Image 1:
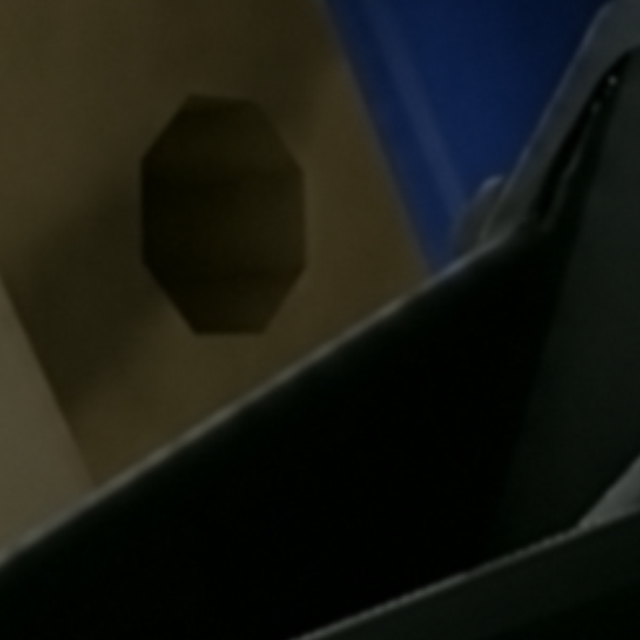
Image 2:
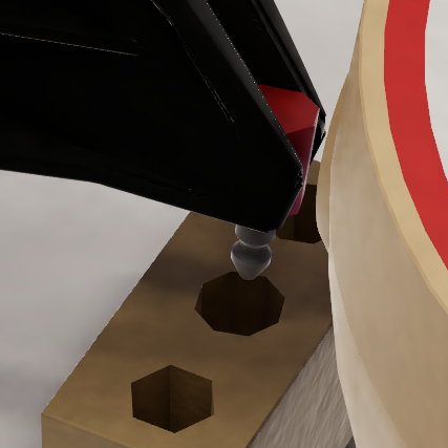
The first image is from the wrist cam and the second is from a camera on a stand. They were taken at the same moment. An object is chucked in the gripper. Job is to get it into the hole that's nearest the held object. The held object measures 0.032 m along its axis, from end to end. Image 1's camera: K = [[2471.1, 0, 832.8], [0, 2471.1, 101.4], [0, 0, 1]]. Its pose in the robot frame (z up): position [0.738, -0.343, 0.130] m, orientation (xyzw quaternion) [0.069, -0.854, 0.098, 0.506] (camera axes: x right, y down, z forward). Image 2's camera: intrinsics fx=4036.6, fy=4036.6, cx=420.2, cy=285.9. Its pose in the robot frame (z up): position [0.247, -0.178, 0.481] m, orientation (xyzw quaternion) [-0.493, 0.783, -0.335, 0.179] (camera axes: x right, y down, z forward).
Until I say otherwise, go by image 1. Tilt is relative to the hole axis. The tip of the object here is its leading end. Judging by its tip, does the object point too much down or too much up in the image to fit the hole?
down
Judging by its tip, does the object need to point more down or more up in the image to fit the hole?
up
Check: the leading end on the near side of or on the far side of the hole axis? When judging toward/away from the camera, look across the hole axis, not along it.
far side
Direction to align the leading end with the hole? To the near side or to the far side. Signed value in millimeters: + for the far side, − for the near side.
-5.2
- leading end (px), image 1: (461, 247)
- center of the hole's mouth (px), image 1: (226, 215)
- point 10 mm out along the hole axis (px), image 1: (369, 201)
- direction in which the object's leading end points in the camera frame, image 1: [-0.83, 0.27, 0.48]
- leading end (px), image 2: (247, 276)
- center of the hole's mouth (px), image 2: (240, 303)
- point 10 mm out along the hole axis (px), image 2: (241, 257)
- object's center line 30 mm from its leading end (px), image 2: (275, 115)
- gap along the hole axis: 11.9 mm
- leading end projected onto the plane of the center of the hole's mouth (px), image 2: (245, 331)
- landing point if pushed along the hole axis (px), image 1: (293, 261)
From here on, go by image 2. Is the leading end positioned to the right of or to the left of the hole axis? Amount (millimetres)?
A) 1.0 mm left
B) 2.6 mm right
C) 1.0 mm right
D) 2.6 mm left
C
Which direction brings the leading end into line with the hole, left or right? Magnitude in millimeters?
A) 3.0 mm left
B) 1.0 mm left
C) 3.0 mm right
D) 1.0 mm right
B
